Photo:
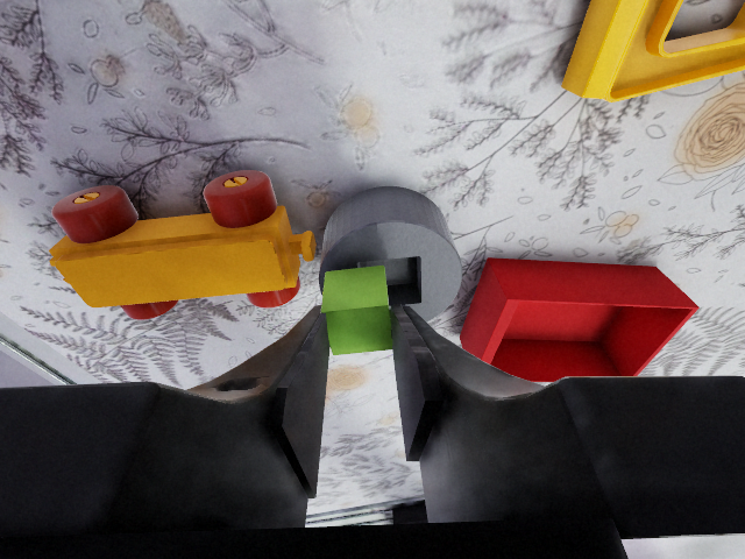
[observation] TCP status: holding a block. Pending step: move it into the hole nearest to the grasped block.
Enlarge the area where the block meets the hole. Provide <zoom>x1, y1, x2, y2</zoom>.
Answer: <zoom>260, 190, 460, 390</zoom>
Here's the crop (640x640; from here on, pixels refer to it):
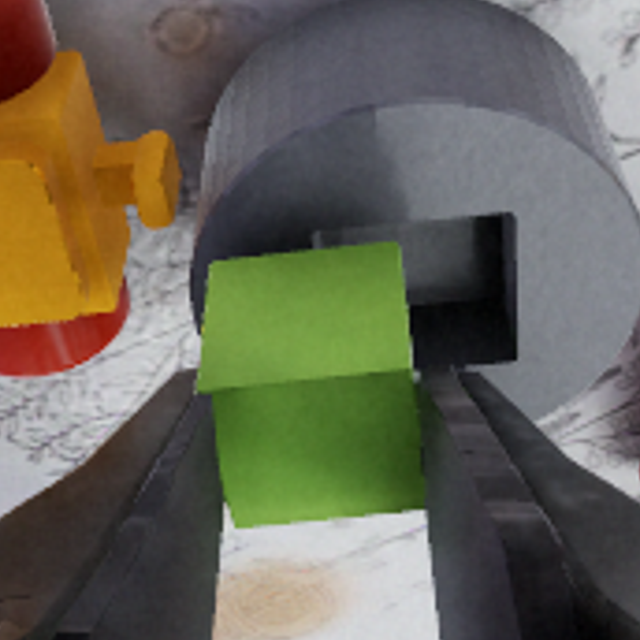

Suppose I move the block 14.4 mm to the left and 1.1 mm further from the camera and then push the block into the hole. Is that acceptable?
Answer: No. That move goes the wrong way. Move the block 14.4 mm to the right and 1.1 mm further from the camera. Then slide it straight in.

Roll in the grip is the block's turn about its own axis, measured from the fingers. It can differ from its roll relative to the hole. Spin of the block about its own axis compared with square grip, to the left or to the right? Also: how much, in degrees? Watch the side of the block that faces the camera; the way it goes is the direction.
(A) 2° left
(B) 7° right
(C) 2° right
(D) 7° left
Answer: D

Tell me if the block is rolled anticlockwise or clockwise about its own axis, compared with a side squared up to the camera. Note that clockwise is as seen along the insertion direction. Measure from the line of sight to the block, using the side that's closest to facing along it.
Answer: anticlockwise
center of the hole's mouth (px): [419, 300]
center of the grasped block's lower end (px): [316, 321]
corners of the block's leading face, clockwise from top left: [208, 258], [399, 237], [414, 377], [241, 396]
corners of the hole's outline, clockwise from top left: [310, 232], [515, 211], [518, 361], [333, 379]
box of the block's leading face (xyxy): [208, 237, 414, 396]
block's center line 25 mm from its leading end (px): [317, 455]
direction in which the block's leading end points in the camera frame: [-0.04, -0.62, 0.78]
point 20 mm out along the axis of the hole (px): [431, 401]
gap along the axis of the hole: 4.4 mm
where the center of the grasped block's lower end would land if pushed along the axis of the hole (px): [316, 300]
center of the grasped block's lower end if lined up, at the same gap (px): [421, 320]
